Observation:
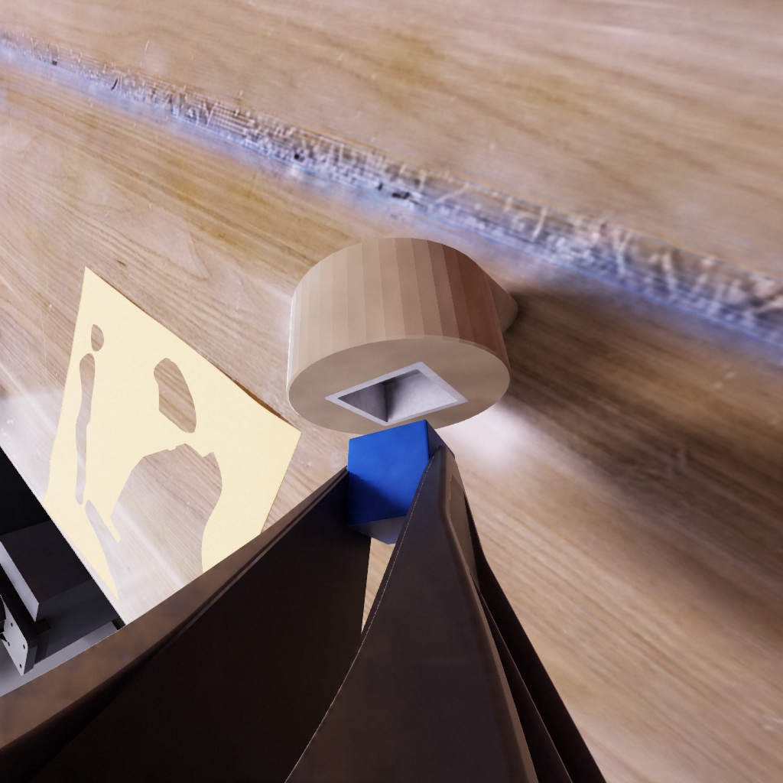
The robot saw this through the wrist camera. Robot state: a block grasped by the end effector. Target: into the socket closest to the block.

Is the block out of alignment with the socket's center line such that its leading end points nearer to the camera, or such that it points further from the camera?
further

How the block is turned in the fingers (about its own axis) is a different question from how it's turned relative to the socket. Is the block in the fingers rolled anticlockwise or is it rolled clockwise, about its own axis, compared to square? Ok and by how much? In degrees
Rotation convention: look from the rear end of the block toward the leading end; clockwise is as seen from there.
anticlockwise, 3 degrees

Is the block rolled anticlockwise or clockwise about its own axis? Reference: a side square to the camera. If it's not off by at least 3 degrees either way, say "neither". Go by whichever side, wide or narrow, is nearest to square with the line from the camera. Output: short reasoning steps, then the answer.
Across its leading end, its midline runs from (368, 454) to (441, 437)
Square to the camera, that would run from (363, 447) to (444, 445)
So it's rolled about 24° anticlockwise
=> anticlockwise

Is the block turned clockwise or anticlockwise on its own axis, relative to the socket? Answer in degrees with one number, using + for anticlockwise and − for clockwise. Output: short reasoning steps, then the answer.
Across its leading end, its midline runs from (368, 454) to (441, 437)
Matched to the socket, that would run from (371, 456) to (439, 435)
So it's rolled about 7° clockwise
=> -7

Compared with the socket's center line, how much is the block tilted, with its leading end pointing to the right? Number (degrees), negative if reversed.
3

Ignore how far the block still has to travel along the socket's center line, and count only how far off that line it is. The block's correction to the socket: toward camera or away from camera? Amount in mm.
Toward camera, 5.0 mm.

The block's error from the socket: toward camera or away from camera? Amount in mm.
Away from camera, 5.0 mm.
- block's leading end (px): (403, 446)
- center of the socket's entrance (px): (399, 399)
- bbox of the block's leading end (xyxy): [347, 417, 455, 468]
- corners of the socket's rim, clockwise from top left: (336, 398), (416, 368), (458, 401), (386, 422)

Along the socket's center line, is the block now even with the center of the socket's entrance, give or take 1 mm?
no
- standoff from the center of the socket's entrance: 13.9 mm
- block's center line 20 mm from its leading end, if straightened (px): (409, 513)
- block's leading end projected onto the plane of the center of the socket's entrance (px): (400, 405)
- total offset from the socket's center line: 5.0 mm
